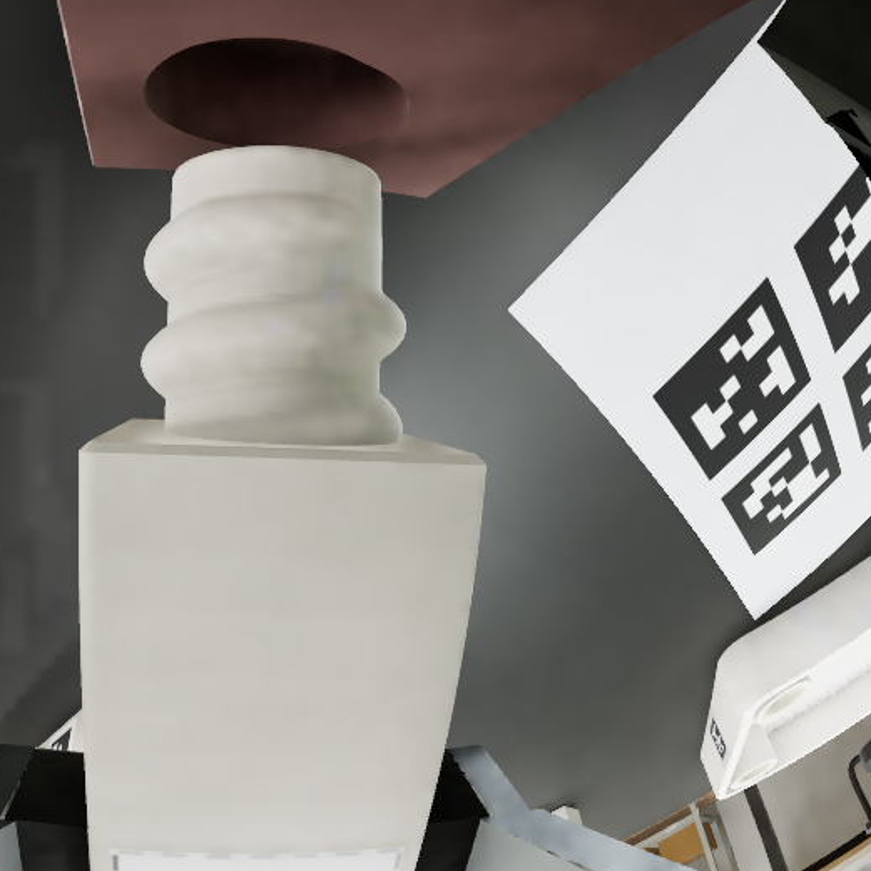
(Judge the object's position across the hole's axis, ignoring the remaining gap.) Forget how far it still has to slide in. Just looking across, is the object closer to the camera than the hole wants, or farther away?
farther away
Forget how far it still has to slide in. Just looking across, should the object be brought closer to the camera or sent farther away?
closer
